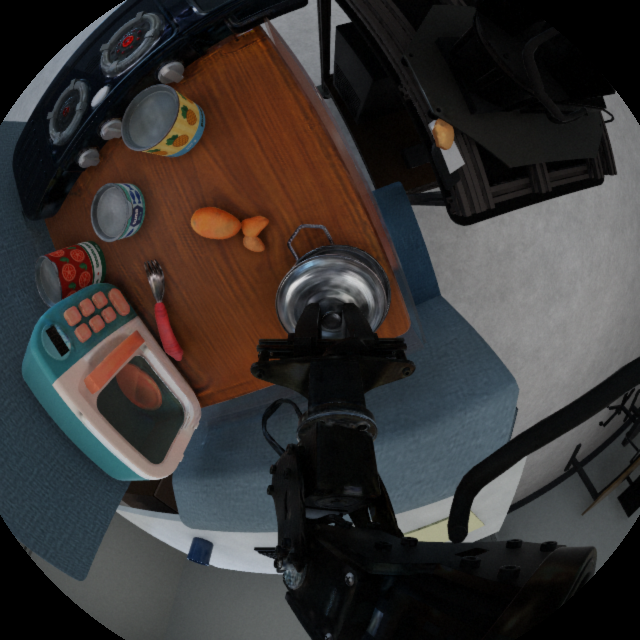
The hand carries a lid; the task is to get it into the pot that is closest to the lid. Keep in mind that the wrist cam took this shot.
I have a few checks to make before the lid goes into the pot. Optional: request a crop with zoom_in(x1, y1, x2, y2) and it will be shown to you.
zoom_in(210, 160, 440, 390)
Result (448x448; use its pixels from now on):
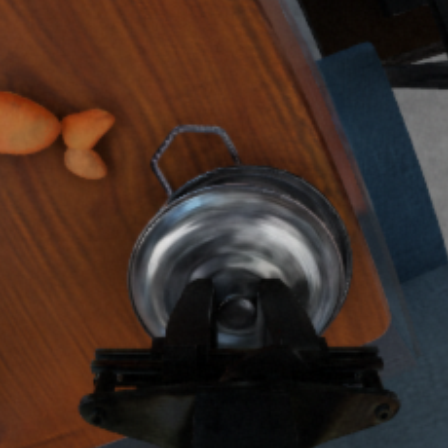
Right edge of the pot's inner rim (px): [350, 264]
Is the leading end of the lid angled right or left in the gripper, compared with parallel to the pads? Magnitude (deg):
1 degree right
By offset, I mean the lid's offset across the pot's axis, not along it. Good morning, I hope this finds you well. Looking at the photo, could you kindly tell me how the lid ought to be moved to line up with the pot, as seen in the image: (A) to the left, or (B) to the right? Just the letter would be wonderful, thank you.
B
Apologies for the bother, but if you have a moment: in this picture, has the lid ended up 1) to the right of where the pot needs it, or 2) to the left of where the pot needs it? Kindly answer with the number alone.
2
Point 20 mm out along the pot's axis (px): [249, 287]
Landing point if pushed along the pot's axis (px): [237, 273]
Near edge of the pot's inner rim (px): [239, 168]
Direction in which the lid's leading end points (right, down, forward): [0.03, -0.55, 0.84]
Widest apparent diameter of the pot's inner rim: 204 px
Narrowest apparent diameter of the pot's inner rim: 191 px
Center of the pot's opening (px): [248, 271]
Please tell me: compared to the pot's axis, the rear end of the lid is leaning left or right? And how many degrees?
1 degree left
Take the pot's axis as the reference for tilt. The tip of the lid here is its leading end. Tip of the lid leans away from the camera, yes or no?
No
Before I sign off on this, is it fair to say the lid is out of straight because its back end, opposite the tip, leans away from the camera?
Yes
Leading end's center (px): [237, 285]
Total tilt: 8 degrees
